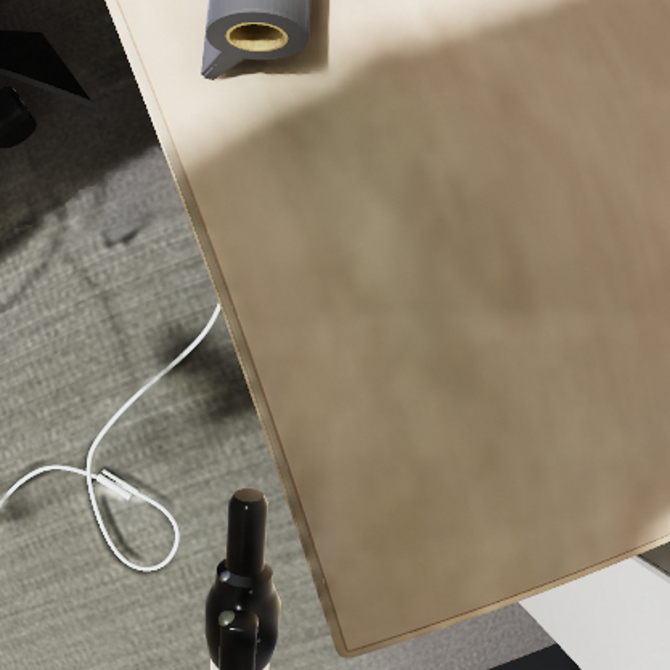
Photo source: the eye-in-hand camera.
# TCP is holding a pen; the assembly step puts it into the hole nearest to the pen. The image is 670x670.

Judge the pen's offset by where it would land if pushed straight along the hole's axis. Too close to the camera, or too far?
Too far.

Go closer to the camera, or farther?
Closer.

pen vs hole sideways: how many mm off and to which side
3.2 mm, right

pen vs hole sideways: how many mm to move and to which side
3.2 mm, left

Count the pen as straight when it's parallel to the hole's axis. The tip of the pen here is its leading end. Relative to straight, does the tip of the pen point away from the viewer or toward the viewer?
toward
